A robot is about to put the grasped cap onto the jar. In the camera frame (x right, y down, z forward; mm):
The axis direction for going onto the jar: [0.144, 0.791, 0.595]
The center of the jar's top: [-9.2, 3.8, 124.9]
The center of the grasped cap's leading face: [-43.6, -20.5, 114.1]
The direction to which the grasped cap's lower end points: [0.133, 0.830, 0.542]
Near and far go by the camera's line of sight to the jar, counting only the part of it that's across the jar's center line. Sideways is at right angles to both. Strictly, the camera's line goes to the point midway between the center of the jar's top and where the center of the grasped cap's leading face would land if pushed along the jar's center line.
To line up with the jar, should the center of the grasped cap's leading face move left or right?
Right

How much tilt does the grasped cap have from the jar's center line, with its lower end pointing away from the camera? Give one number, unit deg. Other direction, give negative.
-3

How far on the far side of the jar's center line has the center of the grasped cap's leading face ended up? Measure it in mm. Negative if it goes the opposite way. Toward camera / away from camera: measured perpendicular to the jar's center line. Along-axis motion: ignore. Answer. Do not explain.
16
